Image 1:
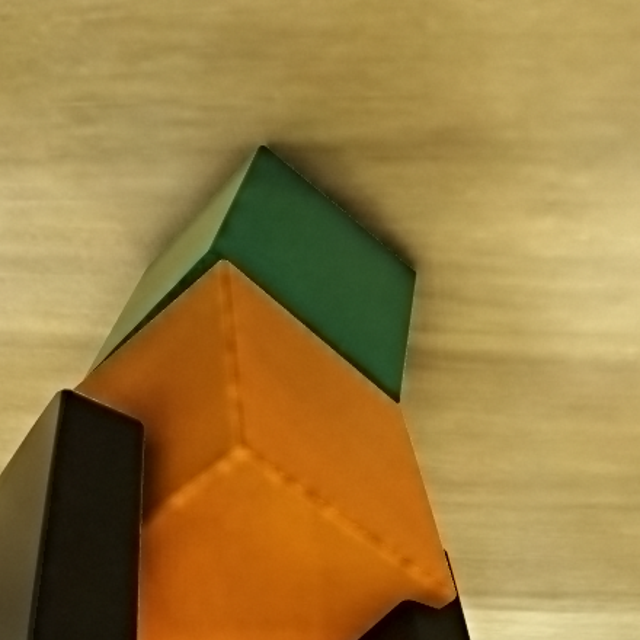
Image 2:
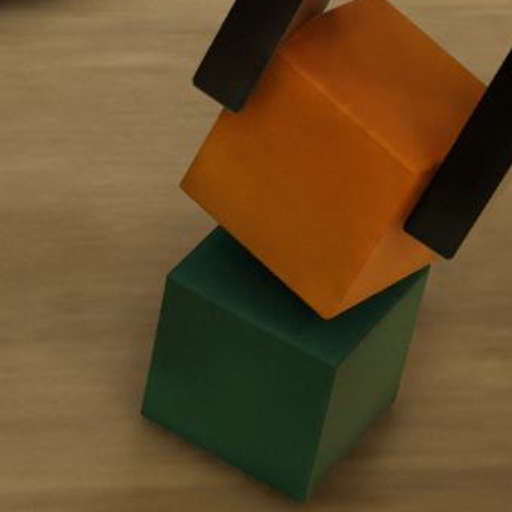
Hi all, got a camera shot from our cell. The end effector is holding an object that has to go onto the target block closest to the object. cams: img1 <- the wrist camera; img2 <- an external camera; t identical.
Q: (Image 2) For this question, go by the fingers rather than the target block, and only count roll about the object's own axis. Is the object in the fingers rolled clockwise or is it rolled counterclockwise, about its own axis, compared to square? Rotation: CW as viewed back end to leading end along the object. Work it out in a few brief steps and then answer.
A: Across its leading end, its midline runs from (233, 159) to (381, 292)
Square in the fingers, that would run from (222, 167) to (391, 283)
So it's rolled about 13° clockwise
Final answer: clockwise
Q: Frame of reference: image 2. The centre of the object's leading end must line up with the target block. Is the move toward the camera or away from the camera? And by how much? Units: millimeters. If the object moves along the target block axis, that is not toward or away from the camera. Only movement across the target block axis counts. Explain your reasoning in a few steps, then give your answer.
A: Image 2: leading end at (306, 225), target block at (300, 267)
Image 1: leading end at (222, 412), target block at (232, 396)
Let g be the gap along the axis, d the offset away from image 2's camera, and s the offset to the right in image 2
s ≈ -0.4 mm
In image 2 it looks 5.4 mm out along the axis: 0.75 g + 0.66 d = 5.4
In image 1 it looks 1.9 mm out along the axis: 0.67 g - 0.74 d + 0.01 s = 1.9
Solving: g = 5.3 mm, d = 2.2 mm
Final answer: toward, 2.2 mm
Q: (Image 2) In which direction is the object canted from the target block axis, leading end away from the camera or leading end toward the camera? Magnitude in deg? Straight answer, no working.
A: toward, 6°
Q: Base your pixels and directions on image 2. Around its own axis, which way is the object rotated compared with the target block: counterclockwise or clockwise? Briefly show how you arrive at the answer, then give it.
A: Across its leading end, its midline runs from (233, 159) to (381, 292)
Matched to the target block, that would run from (226, 164) to (388, 287)
So it's rolled about 8° clockwise
Final answer: clockwise
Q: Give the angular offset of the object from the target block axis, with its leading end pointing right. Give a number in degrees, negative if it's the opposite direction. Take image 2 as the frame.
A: -15
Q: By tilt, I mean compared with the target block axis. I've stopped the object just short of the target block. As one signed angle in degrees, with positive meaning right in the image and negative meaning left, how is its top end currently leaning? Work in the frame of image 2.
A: 15°
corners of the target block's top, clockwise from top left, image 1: (209, 249), (404, 403), (251, 514), (76, 387)
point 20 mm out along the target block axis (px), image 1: (182, 533)
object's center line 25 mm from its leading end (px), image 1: (238, 608)
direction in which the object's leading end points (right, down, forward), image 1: [-0.06, -0.52, 0.85]
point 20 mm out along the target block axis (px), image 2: (327, 149)
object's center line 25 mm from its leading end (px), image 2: (395, 81)
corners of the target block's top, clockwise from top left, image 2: (163, 273), (266, 174), (434, 261), (336, 366)
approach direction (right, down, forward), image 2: [-0.14, 0.76, 0.64]
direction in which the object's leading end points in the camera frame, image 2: [-0.41, 0.72, 0.56]
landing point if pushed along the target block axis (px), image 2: (300, 255)
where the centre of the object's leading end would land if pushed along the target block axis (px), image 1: (234, 380)
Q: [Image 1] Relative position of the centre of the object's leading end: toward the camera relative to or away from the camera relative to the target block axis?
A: toward
